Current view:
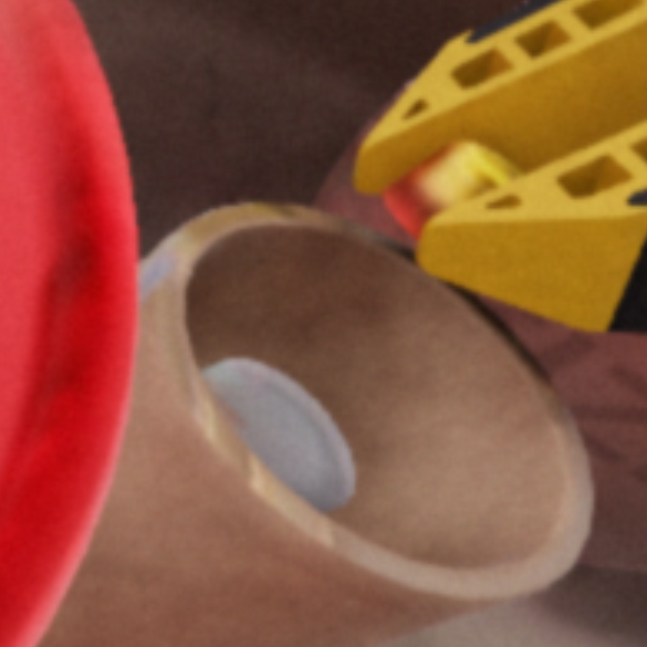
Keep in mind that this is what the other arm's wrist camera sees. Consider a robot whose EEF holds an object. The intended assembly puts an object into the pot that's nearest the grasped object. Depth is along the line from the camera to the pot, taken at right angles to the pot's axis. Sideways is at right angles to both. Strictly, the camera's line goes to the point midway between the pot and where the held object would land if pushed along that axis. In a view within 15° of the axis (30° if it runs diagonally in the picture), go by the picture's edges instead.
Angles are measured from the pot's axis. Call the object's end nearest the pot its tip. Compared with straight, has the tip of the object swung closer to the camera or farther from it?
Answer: closer
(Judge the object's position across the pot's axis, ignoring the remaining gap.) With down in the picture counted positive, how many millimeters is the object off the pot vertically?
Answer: -27 mm
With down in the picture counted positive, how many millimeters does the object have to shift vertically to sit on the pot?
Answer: 27 mm
